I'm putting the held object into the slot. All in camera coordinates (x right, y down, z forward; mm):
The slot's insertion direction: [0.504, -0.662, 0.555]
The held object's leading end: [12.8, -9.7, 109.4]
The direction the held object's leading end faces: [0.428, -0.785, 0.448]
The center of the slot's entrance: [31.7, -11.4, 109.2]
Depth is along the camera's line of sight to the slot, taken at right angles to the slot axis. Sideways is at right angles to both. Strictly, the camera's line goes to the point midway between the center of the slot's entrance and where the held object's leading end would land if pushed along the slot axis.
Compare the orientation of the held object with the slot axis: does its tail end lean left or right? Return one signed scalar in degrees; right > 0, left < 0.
6.8
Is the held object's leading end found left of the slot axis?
yes
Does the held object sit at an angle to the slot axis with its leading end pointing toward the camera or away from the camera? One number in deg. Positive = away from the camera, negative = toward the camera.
-7.8
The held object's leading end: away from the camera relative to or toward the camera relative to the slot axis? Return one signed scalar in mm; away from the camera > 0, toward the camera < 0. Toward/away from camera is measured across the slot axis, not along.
5.3
